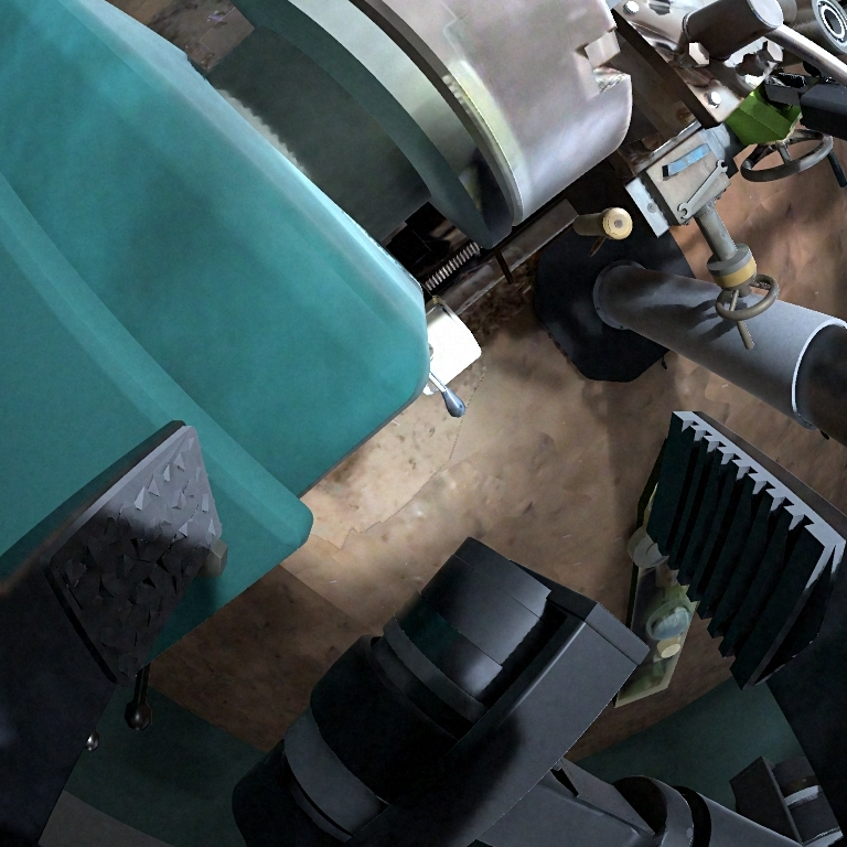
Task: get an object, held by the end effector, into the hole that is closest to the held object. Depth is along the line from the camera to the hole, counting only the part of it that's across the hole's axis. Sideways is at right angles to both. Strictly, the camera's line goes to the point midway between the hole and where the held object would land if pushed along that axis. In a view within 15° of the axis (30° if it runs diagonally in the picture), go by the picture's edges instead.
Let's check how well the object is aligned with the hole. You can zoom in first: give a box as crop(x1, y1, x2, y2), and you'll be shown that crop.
crop(700, 30, 820, 150)
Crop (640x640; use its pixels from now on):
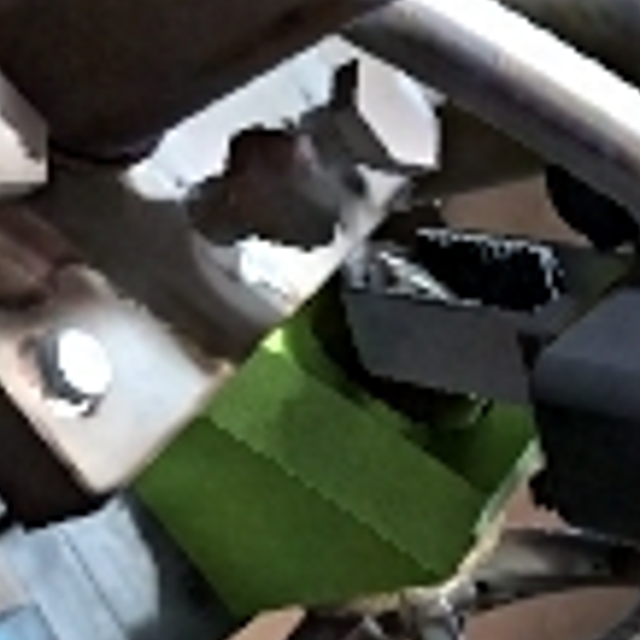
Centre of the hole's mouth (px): (399, 348)
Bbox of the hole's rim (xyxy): [303, 280, 494, 421]
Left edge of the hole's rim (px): (305, 295)
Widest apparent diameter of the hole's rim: 217 px
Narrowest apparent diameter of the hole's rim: 95 px
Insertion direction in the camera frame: [0.27, 0.16, 0.95]
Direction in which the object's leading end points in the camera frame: [0.20, 0.12, 0.97]
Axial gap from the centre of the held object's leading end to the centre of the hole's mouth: 2.8 mm
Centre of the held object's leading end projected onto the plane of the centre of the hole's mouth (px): (389, 368)
